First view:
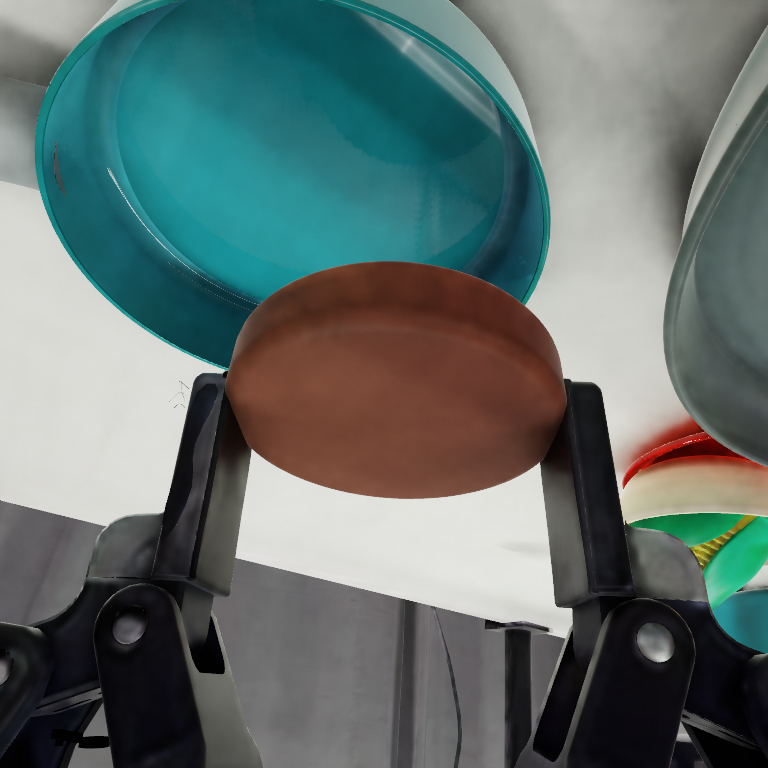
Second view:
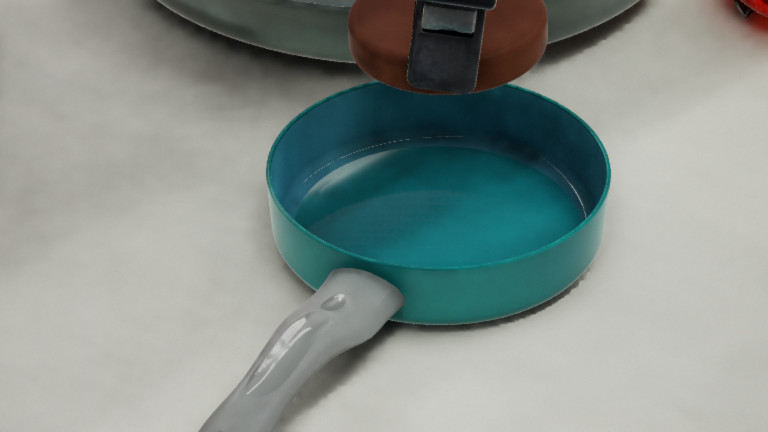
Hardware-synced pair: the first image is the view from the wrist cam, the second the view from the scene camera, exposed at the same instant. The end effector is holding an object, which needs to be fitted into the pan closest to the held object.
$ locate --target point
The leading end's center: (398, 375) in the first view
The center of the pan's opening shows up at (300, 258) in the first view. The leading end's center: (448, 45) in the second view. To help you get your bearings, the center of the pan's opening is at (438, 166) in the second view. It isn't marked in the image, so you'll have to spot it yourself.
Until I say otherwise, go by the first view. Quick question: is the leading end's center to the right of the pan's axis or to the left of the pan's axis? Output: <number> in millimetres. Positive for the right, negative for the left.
24.4
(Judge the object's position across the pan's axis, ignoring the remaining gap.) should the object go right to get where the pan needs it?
no
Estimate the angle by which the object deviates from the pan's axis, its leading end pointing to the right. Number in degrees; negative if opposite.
0
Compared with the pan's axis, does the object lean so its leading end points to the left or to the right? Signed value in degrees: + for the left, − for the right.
0
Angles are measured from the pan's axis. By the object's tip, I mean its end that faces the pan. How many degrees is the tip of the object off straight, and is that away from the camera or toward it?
2°, away from the camera
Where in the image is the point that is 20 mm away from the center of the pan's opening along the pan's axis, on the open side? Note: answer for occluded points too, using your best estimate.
(287, 324)
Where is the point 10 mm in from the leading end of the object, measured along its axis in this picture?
(396, 417)
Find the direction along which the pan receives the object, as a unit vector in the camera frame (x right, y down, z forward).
[0.06, -0.84, 0.55]
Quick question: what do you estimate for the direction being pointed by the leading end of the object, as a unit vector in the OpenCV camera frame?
[0.06, -0.82, 0.58]
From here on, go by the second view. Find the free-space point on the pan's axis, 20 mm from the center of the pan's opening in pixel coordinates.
(438, 115)
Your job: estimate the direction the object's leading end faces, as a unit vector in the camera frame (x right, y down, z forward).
[0.04, 0.82, 0.57]
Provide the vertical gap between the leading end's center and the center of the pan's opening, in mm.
31.6 mm
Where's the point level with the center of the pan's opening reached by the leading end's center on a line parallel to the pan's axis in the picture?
(447, 125)
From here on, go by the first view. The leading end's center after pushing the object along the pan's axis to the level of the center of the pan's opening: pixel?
(404, 264)
